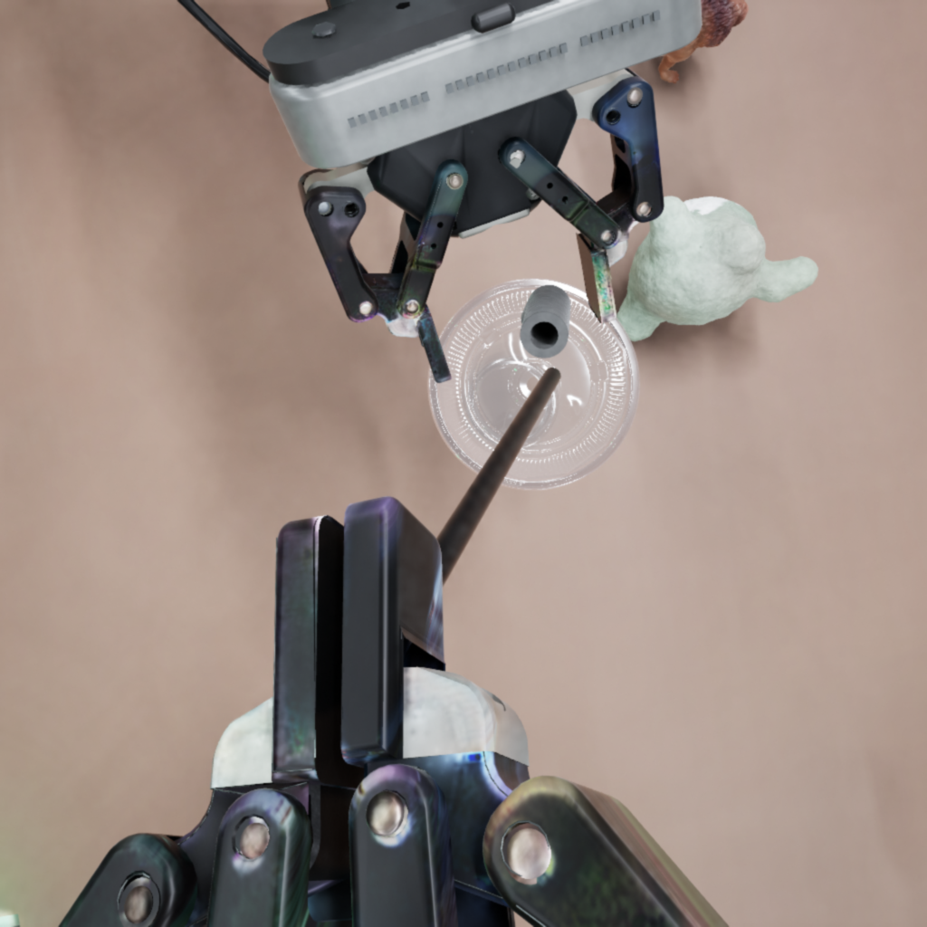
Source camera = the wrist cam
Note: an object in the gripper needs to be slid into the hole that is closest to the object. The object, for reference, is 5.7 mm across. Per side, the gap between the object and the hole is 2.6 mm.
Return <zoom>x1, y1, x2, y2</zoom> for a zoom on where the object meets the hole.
<zoom>470, 300, 630, 460</zoom>
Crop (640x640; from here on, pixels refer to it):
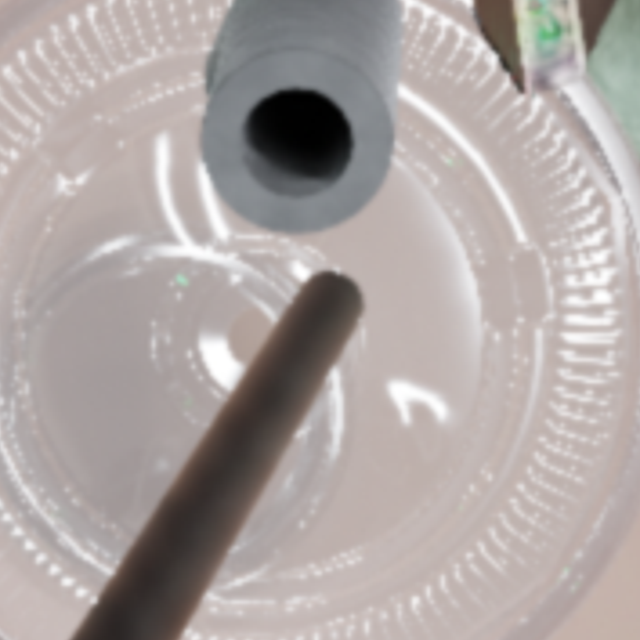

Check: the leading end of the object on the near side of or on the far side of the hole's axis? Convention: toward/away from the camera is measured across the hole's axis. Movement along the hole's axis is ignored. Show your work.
Leading end at (329,304), hole at (296,143)
Gap along the axis ≈ 51.0 mm
Pushed straight in, it lands at (351,129)
Its miss has a component of 20.9 px to the near side
Scale that way ≈ 10.04 px/mm
Offset = 20.9 / 10.04 = 2.1 mm
Answer: near side

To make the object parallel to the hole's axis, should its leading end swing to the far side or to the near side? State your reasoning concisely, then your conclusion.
Leading end at (329,304)
50 mm back along its center line: (224,478)
If it were straight, that would be at (300,539)
The difference has a component of 46.9 px to the near side
At about 13.14 px/mm, that's 46.9 / 13.14 = 3.6 mm
Its tail end leans asin(3.6 / 50) = 4° that way, so its leading end points to the far side
Answer: near side

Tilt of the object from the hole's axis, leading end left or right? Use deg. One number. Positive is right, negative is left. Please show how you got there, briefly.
Leading end at (329,304)
50 mm back along its center line: (224,478)
If it were straight, that would be at (300,539)
The difference has a component of 84.5 px left
At about 14.27 px/mm, that's 84.5 / 14.27 = 5.9 mm
Its tail end leans asin(5.9 / 50) = 7° that way, so its leading end points right
Answer: 7
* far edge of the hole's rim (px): (288,197)
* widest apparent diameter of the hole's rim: 114 px
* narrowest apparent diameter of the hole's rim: 108 px
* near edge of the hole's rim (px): (304,88)
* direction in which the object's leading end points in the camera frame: [0.24, -0.34, 0.91]
